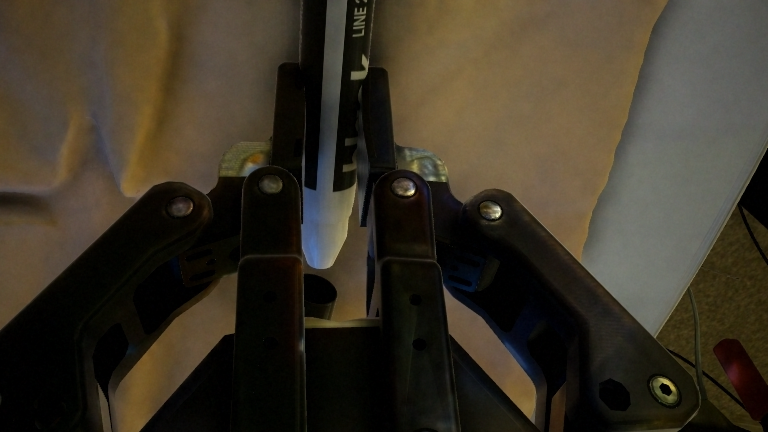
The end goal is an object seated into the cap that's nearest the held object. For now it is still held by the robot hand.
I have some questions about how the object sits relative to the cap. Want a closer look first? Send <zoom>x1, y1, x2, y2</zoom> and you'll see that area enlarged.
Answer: <zoom>180, 100, 440, 360</zoom>
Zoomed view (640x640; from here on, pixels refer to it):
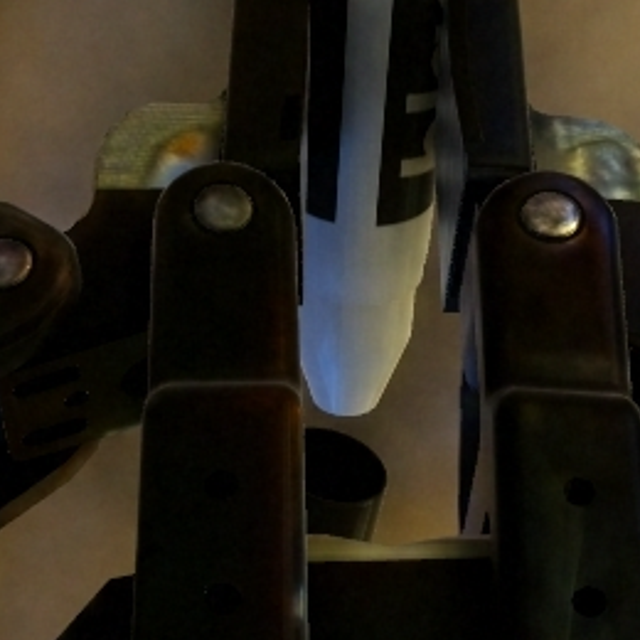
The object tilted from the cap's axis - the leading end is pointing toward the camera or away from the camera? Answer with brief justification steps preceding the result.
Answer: If it were straight, the object would be seen about 57° from end-on
It's seen about 54° from end-on
Its tail end leans 57 - 54 = 3° toward the camera, so its leading end points away from the camera
=> away
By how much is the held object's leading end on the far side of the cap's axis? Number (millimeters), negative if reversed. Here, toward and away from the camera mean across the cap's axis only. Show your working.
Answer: Leading end at (345, 396), cap at (329, 464)
Gap along the axis ≈ 14.7 mm
Pushed straight in, it lands at (312, 489)
Its miss has a component of 28.7 px toward the camera
Scale that way ≈ 4.7 px/mm
Offset = 28.7 / 4.7 = 6.1 mm
=> -6.1
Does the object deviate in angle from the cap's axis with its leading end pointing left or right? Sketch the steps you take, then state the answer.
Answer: Leading end at (345, 396)
50 mm back along its center line: (371, 10)
If it were straight, that would be at (476, 25)
The difference has a component of 103.1 px left
At about 9.48 px/mm, that's 103.1 / 9.48 = 10.9 mm
Its tail end leans asin(10.9 / 50) = 13° that way, so its leading end points right
=> right
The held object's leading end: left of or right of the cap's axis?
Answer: left
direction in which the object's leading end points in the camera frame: [-0.11, 0.85, 0.52]
